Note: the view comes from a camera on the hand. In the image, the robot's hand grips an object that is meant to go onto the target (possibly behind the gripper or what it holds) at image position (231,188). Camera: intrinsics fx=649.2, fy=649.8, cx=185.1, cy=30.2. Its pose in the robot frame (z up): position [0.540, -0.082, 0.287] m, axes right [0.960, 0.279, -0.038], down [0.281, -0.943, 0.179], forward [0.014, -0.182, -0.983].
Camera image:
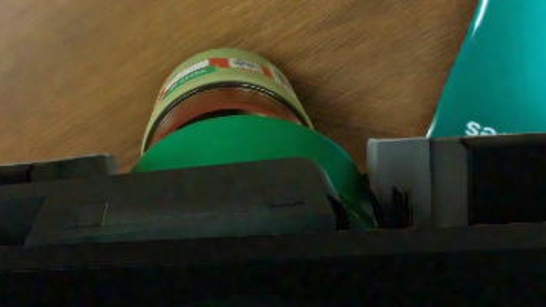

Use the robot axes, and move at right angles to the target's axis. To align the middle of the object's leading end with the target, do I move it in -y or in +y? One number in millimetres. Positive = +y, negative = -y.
-10.8
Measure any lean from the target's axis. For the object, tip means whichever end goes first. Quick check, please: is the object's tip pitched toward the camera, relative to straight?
Yes
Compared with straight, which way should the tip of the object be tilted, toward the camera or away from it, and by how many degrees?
Away from the camera, 19.6°
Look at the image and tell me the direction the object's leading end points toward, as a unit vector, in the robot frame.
[-0.09, 0.32, -0.94]
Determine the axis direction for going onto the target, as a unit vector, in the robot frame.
[0.00, 0.00, -1.00]
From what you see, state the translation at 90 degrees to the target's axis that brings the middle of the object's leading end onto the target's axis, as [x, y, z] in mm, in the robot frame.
[1.4, -10.8, 0.0]
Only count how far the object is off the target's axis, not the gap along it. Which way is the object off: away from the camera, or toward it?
toward
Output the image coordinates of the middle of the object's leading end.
[243, 212]
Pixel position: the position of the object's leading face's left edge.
[122, 218]
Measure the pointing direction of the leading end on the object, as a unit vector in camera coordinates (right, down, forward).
[0.04, -0.50, 0.87]
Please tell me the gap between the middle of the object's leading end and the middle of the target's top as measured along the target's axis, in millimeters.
39.8 mm
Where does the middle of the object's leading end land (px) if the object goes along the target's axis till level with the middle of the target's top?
[237, 158]
